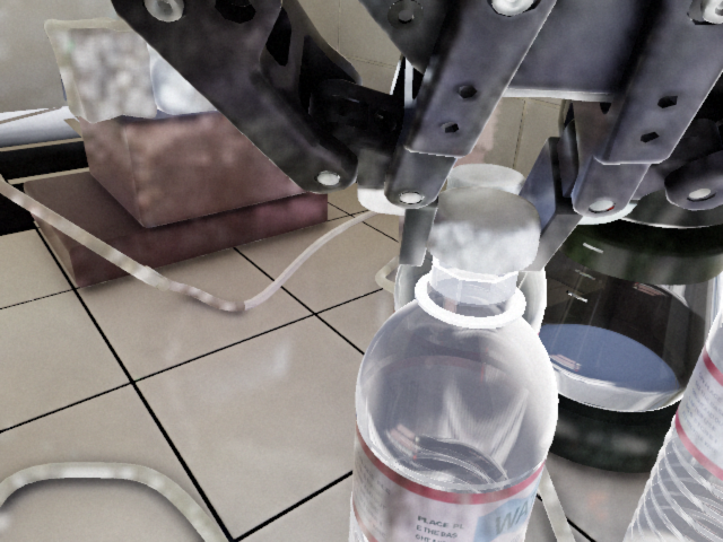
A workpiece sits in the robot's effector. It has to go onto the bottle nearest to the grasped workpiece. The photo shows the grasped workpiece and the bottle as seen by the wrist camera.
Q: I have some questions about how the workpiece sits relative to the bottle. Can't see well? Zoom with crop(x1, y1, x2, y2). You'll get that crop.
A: crop(350, 170, 540, 360)
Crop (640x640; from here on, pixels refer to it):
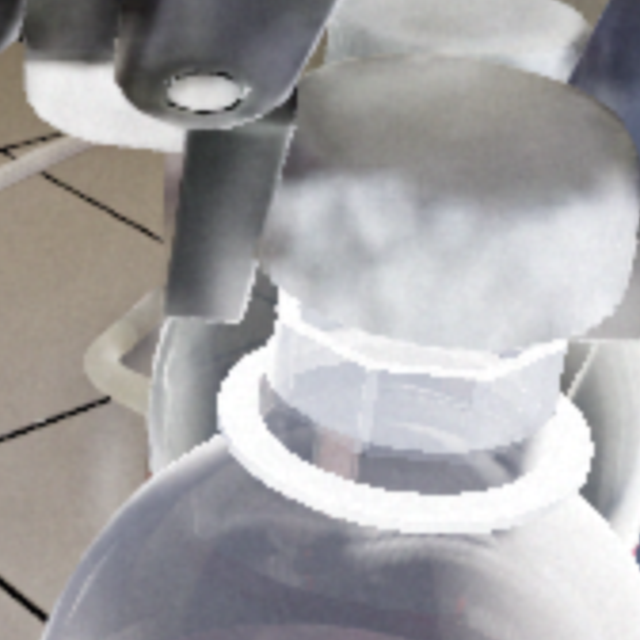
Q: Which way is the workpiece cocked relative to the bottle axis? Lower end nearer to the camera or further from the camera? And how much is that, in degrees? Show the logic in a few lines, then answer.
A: Lower end at (433, 252)
10 mm back along its center line: (453, 140)
If it were straight, that would be at (452, 136)
The difference has a component of 2.8 px nearer to the camera
At about 4.85 px/mm, that's 2.8 / 4.85 = 0.6 mm
Its tail end leans asin(0.6 / 10) = 3° that way, so its lower end points further from the camera
Answer: 3° further
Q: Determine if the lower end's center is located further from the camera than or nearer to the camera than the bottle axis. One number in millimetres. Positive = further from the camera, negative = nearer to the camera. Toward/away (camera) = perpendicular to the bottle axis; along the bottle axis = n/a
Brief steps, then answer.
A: Lower end at (433, 252), bottle at (419, 307)
Gap along the axis ≈ 6.9 mm
Pushed straight on, it lands at (421, 328)
Its miss has a component of 20.7 px nearer to the camera
Scale that way ≈ 5.53 px/mm
Offset = 20.7 / 5.53 = 3.7 mm
Answer: -3.7
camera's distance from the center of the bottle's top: 16.1 cm
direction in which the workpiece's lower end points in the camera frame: [-0.04, 0.84, 0.54]
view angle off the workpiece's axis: 61°
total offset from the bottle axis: 3.8 mm
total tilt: 3°
